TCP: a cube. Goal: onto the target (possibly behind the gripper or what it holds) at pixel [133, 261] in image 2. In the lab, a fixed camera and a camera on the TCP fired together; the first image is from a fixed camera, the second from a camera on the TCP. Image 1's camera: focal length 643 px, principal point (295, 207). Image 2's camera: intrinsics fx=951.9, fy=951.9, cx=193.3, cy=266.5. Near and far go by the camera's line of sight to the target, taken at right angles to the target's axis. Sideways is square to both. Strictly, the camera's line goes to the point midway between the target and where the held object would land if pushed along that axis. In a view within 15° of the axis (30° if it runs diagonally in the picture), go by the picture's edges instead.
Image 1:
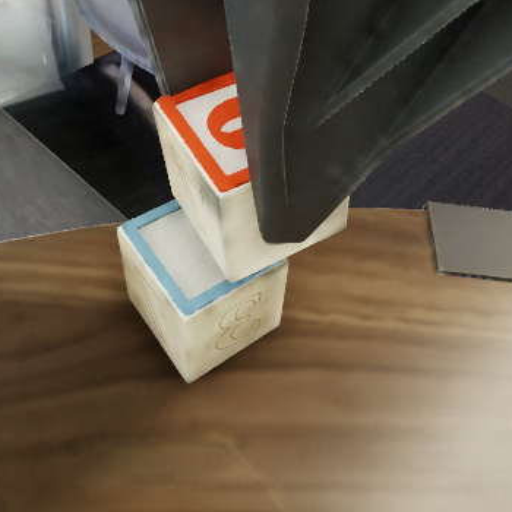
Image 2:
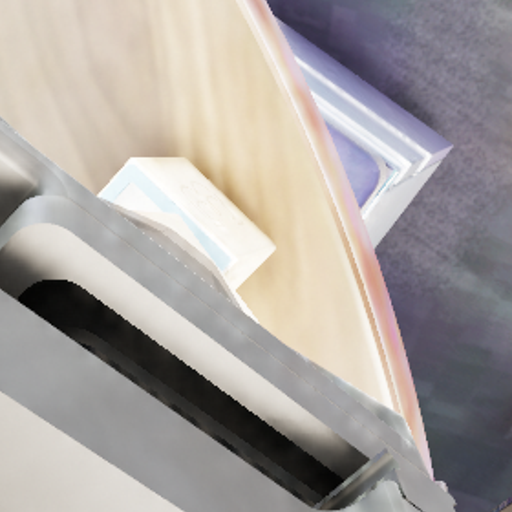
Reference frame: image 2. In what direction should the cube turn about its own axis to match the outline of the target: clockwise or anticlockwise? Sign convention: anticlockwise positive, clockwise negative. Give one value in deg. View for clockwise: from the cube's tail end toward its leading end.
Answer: 6
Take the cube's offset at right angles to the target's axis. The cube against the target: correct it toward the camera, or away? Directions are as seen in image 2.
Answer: away
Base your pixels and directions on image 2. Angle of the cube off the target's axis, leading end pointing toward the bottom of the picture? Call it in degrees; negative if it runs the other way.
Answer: 6
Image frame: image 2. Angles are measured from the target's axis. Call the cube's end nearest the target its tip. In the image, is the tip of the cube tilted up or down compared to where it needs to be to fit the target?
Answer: down
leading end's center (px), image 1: (258, 211)
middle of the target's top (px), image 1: (203, 240)
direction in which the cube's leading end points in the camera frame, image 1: [-0.04, 0.64, 0.77]
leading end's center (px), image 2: (167, 322)
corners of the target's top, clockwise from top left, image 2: (130, 156), (232, 261), (136, 362), (40, 261)
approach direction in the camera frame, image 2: [0.33, -0.16, 0.93]
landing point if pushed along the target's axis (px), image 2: (175, 318)
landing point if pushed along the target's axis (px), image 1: (256, 222)
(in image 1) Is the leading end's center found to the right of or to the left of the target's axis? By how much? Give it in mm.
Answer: 12 mm right
